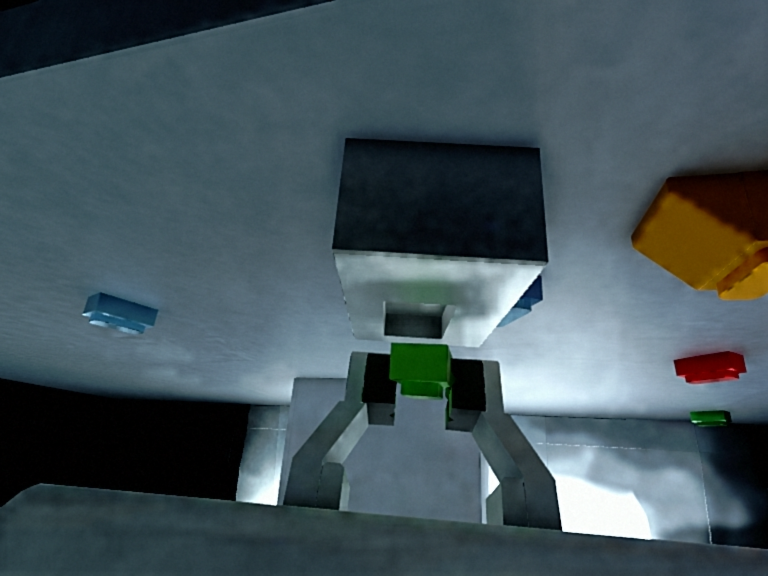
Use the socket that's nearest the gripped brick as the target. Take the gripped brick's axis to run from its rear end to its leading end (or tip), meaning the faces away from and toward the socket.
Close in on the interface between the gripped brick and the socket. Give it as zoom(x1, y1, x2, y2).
zoom(330, 290, 520, 480)
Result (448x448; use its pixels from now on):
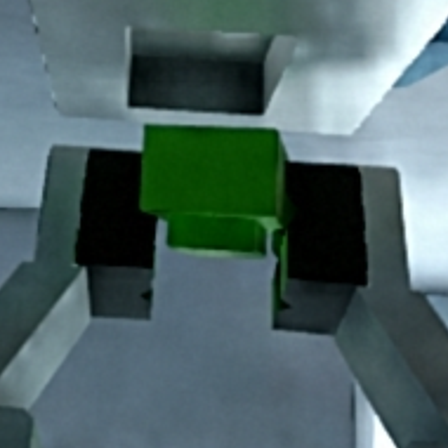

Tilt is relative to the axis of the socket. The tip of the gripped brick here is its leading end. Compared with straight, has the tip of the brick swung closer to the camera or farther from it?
closer

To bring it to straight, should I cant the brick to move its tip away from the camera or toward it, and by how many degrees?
Tip away from the camera, 6°

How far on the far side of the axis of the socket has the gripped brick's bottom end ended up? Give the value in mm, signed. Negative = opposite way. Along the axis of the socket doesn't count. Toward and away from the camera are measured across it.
+1

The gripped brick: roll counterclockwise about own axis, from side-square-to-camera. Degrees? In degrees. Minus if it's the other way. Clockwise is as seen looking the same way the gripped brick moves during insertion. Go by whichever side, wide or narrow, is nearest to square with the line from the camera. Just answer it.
+6

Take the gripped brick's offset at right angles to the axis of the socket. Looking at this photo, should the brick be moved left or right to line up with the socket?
It should be moved left.

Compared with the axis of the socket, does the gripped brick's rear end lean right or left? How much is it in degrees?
0°

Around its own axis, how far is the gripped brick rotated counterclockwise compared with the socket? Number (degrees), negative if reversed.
+11

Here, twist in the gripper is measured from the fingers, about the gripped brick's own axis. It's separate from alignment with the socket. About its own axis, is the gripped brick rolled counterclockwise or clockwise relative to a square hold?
Counterclockwise

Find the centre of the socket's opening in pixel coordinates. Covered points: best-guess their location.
(202, 76)

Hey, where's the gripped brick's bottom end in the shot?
(223, 144)

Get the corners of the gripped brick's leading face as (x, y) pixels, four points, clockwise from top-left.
(142, 123), (278, 127), (290, 161), (181, 157)

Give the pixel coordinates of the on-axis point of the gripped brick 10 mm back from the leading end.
(220, 221)

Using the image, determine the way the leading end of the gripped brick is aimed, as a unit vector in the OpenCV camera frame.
[0.06, -0.96, 0.27]

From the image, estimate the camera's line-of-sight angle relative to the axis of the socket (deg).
73°

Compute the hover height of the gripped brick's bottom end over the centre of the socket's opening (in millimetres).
9 mm

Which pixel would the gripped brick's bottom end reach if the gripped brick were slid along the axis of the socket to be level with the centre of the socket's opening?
(225, 81)
